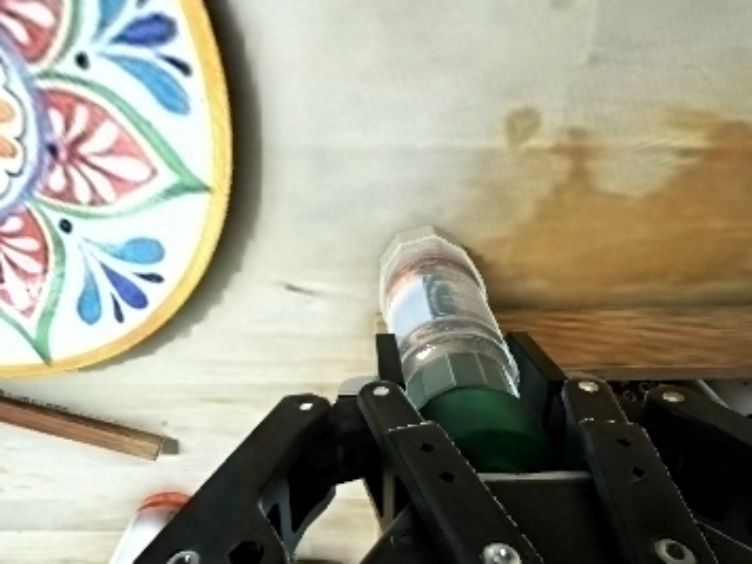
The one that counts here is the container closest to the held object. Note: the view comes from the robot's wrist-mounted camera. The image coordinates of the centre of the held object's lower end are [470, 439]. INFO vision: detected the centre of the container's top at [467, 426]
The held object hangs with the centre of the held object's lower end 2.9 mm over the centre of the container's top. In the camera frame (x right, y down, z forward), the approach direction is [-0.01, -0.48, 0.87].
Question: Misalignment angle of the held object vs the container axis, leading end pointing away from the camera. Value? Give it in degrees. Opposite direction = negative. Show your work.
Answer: Leading end at [470, 439]
10 mm back along its center line: [477, 467]
If it were straight, that would be at [478, 467]
The difference has a component of 0.3 px farther from the camera
At about 2.53 px/mm, that's 0.3 / 2.53 = 0.1 mm
Its rear end leans asin(0.1 / 10) = 1° that way, so its leading end points closer to the camera
So: -1
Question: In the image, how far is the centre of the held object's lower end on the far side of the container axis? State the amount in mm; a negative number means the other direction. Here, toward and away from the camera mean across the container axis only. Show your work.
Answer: Leading end at [470, 439], container at [467, 426]
Gap along the axis ≈ 2.9 mm
Pushed straight on, it lands at [468, 432]
Its miss has a component of 5.8 px farther from the camera
Scale that way ≈ 2.47 px/mm
Offset = 5.8 / 2.47 = 2.3 mm
So: 2.3
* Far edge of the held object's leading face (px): [482, 483]
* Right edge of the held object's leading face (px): [539, 424]
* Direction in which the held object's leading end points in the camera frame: [0.00, -0.50, 0.87]
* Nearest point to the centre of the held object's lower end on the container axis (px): [469, 433]
